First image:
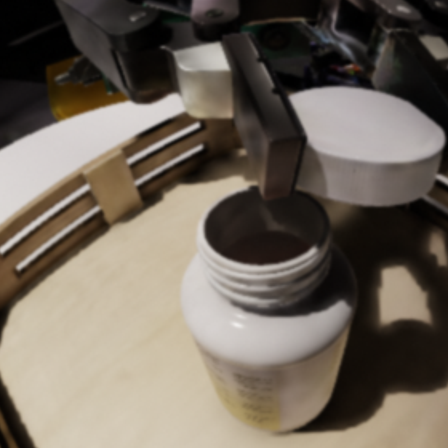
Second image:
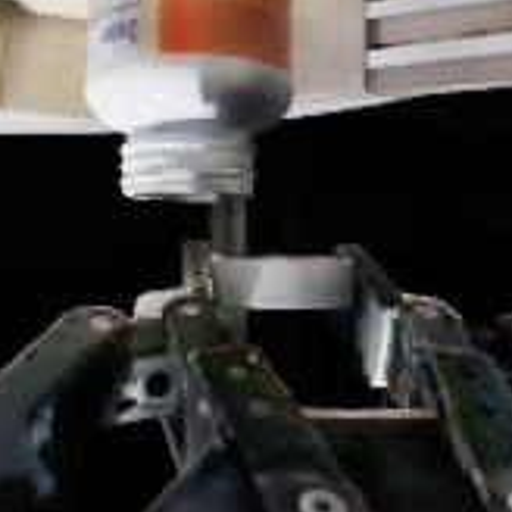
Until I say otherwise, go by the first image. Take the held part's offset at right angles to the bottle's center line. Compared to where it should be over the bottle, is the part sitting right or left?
right

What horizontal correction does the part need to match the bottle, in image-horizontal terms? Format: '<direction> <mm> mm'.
left 22.5 mm

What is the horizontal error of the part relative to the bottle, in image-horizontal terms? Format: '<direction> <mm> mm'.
right 22.5 mm

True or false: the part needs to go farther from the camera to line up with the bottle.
False

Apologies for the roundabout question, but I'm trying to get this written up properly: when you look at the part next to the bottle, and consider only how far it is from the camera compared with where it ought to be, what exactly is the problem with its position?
It's too far from the camera

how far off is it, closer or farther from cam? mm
farther, 8.6 mm
